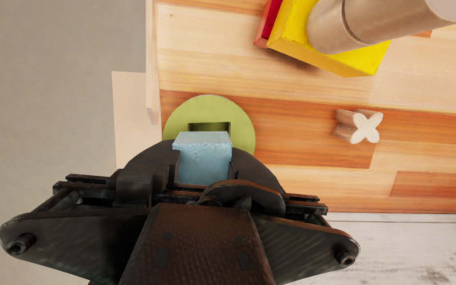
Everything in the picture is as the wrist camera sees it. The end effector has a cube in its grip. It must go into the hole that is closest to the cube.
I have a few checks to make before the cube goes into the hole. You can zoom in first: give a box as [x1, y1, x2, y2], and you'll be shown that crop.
[150, 100, 250, 200]
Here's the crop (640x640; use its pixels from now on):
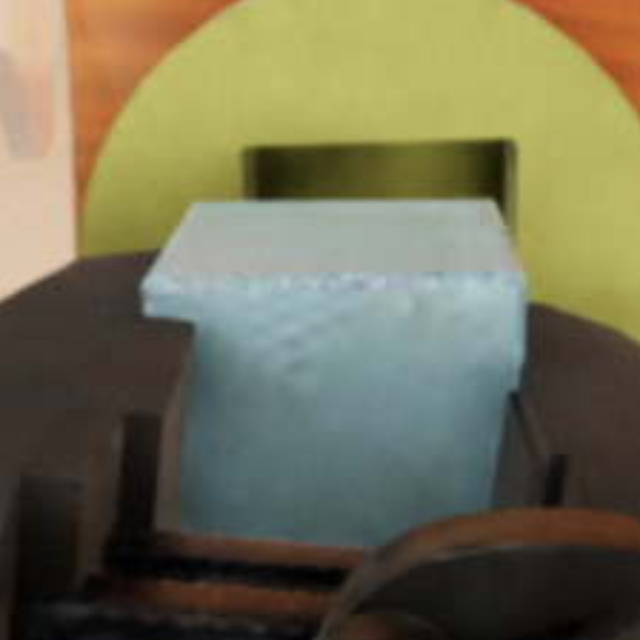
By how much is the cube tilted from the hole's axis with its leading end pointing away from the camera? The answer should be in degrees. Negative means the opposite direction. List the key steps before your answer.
If it were straight, the cube would be seen about 19° from end-on
It's seen about 19° from end-on
Its rear end leans 19 - 19 = 0°
Answer: 0
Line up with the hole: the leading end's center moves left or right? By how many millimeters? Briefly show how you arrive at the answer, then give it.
Leading end at (346, 346), hole at (383, 278)
Gap along the axis ≈ 27.4 mm
Pushed straight in, it lands at (351, 270)
Its miss has a component of 32.2 px left
Scale that way ≈ 8.44 px/mm
Offset = 32.2 / 8.44 = 3.8 mm
Answer: Right, 3.8 mm
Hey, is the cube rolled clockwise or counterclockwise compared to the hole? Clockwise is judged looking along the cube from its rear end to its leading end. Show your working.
Across its leading end, its midline runs from (197, 348) to (492, 345)
Matched to the hole, that would run from (197, 351) to (492, 341)
So it's rolled about 2° clockwise
Answer: Clockwise
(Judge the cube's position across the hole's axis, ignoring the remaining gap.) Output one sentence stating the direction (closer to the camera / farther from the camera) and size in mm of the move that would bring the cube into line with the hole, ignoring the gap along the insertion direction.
Move it 0.8 mm farther from the camera.
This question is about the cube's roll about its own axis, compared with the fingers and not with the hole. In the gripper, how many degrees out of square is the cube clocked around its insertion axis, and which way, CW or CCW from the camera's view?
7° CCW
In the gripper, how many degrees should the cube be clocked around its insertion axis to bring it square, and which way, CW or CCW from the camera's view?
7° CW
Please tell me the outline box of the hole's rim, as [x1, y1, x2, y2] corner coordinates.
[240, 138, 517, 413]
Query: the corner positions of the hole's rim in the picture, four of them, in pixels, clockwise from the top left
(240, 144), (516, 138), (517, 403), (256, 413)
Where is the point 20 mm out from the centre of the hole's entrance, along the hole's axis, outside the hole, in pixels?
(384, 331)
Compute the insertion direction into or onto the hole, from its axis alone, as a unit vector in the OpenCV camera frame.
[-0.09, -0.27, 0.96]
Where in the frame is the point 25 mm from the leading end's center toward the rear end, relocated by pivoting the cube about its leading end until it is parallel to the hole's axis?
(339, 448)
